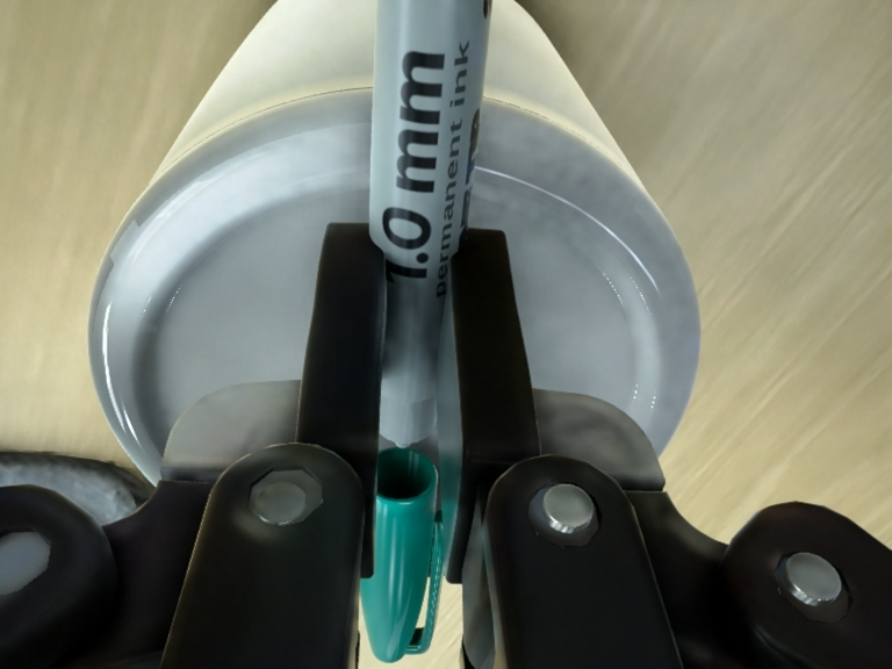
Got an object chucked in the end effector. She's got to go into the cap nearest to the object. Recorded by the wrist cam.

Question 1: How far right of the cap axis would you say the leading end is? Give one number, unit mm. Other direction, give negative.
0.3
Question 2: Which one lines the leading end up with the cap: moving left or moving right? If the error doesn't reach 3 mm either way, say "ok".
ok
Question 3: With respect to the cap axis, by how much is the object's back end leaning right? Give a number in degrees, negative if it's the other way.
0
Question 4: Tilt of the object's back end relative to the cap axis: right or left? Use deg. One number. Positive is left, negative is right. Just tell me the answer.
0
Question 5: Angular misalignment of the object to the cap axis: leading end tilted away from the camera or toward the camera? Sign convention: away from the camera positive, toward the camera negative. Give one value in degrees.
9
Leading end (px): (403, 444)
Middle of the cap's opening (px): (399, 473)
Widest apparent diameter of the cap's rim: 67 px
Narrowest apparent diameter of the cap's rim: 49 px
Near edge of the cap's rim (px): (397, 499)
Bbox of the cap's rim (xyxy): [365, 449, 432, 499]
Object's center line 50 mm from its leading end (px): (421, 176)
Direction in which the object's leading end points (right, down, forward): [-0.08, 0.69, 0.72]
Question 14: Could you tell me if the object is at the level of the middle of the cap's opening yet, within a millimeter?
No
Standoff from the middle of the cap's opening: 6.9 mm
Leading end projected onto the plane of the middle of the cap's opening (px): (401, 475)
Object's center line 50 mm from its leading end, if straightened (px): (420, 141)
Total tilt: 9 degrees
